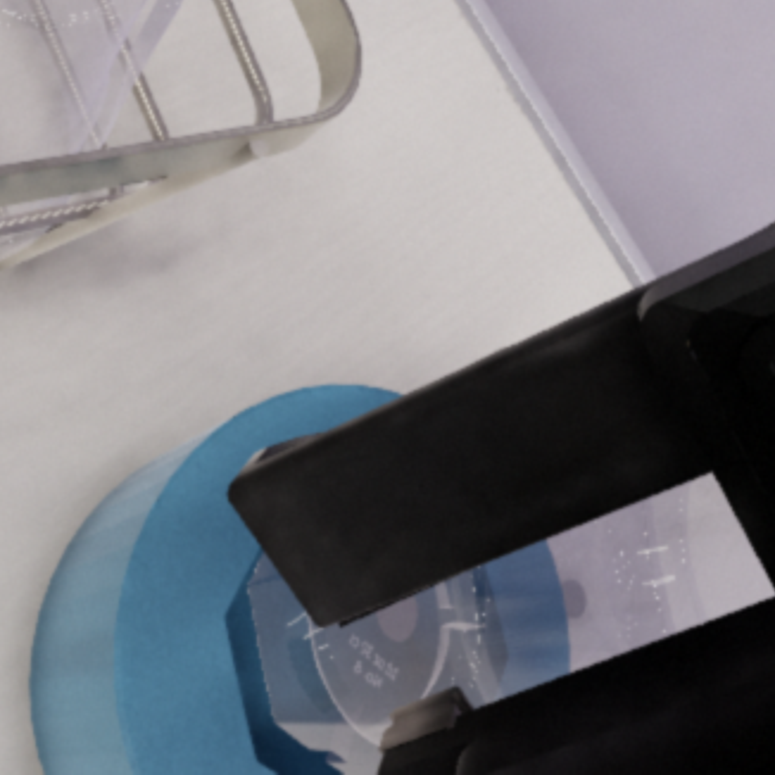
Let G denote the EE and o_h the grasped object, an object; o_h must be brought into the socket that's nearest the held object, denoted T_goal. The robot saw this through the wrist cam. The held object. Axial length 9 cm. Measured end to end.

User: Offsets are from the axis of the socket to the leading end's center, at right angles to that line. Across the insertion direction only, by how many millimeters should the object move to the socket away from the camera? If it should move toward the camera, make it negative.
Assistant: +15 mm
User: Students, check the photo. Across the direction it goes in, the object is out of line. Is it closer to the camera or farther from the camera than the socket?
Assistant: Closer
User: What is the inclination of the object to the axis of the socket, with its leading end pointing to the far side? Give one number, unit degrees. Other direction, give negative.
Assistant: -14
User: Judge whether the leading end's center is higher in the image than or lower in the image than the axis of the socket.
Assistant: higher
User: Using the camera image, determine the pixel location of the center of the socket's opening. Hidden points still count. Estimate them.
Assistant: (380, 638)
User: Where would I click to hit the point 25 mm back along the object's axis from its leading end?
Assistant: (460, 599)
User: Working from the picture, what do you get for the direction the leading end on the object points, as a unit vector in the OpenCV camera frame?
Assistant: [-0.81, 0.26, 0.52]
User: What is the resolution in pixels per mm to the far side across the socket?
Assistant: 3.6
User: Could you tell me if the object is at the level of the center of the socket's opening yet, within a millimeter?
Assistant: no
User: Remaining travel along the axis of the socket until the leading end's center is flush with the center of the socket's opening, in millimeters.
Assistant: 19 mm
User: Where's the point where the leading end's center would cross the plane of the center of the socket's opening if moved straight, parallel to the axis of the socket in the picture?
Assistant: (320, 624)
